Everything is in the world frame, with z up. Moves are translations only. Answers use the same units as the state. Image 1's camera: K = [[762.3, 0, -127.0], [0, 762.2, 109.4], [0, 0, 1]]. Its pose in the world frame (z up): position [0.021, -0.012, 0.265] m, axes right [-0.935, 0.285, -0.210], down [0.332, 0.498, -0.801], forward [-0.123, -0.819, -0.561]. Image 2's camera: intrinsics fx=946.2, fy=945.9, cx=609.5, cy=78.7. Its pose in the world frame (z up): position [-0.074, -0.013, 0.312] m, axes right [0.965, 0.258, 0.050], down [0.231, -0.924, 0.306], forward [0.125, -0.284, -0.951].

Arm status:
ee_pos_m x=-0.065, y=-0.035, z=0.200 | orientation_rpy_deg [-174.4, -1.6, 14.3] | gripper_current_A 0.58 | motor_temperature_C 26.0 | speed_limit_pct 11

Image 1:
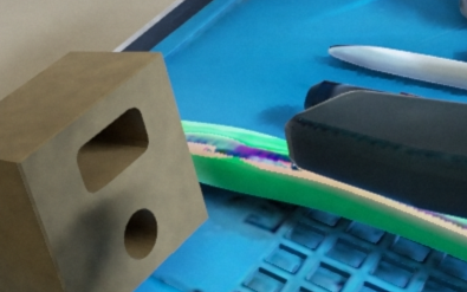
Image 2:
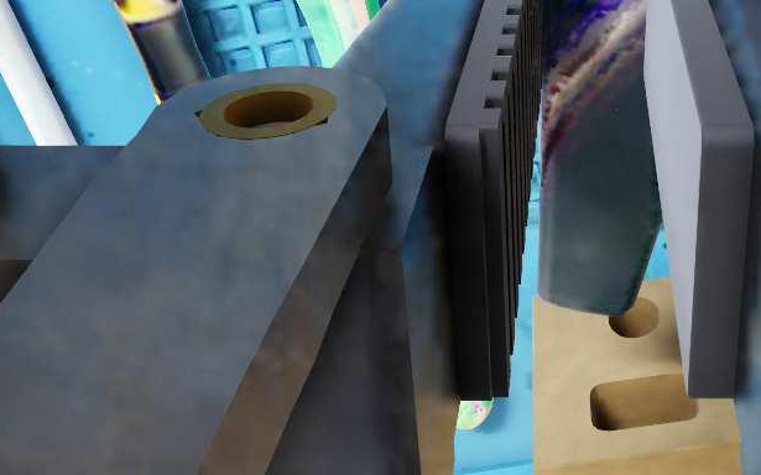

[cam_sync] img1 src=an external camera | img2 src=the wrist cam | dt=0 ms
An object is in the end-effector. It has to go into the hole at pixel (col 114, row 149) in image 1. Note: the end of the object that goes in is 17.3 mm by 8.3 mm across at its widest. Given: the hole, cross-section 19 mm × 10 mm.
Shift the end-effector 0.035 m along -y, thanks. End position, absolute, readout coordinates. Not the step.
x=-0.065, y=-0.070, z=0.200
